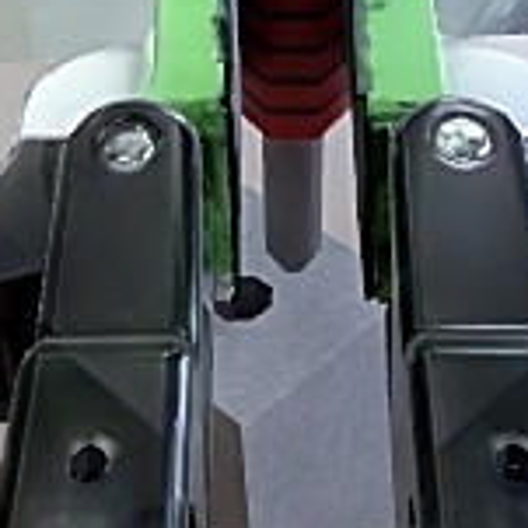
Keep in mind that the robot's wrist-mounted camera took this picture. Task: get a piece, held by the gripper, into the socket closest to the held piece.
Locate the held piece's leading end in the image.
[292, 256]
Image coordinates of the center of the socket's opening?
[240, 298]
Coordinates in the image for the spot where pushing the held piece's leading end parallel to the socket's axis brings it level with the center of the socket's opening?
[296, 303]
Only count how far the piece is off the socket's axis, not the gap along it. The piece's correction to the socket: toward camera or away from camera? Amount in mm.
Away from camera, 2 mm.
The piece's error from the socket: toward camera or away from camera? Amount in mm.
Toward camera, 2 mm.
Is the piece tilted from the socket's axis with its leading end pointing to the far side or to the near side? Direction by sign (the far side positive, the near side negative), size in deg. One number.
25
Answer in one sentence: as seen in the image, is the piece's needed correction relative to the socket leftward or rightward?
Its needed correction is leftward.
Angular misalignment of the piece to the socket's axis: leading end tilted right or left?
left
